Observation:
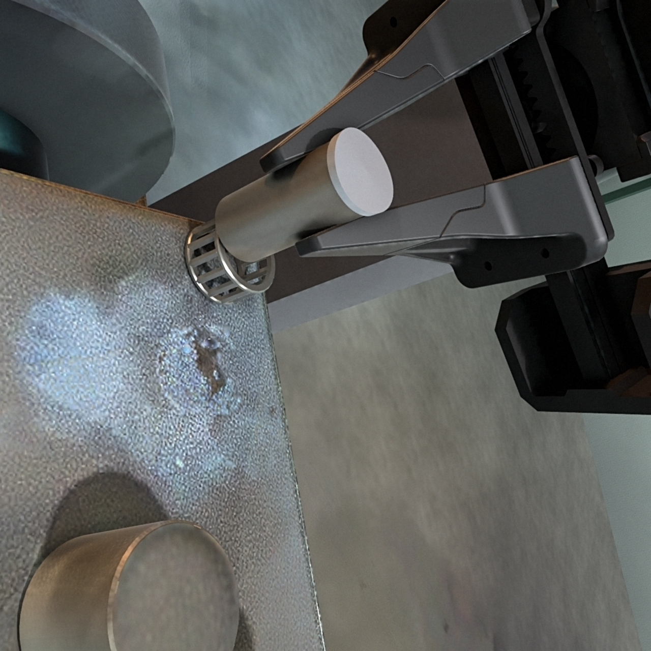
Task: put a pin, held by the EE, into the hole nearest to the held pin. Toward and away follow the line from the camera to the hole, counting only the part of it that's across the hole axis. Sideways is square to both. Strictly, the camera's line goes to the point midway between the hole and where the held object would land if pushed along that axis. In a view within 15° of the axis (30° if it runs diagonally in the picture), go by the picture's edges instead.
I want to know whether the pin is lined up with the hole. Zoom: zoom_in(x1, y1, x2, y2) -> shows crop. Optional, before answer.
zoom_in(170, 120, 440, 390)
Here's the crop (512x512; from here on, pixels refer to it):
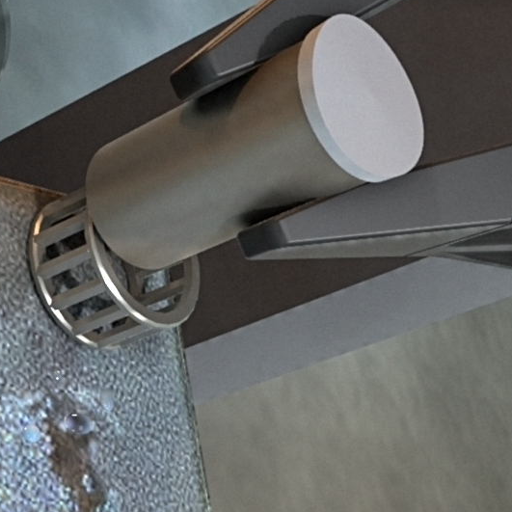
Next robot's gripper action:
Tilt the pin's rear end 8° further from the camera, pivoting on its leading end. Move the pin 6.5 mm toward the bottom of the picture and 1.1 mm further from the camera. Then slide it straight in.
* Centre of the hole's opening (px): [148, 248]
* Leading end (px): [135, 206]
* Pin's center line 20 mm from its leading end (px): [229, 162]
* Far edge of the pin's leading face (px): [176, 188]
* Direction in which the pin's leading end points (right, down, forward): [-0.73, 0.22, 0.65]
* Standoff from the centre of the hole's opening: 2.0 mm
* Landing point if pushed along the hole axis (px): [125, 211]
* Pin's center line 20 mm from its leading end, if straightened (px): [240, 157]
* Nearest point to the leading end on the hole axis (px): [158, 244]
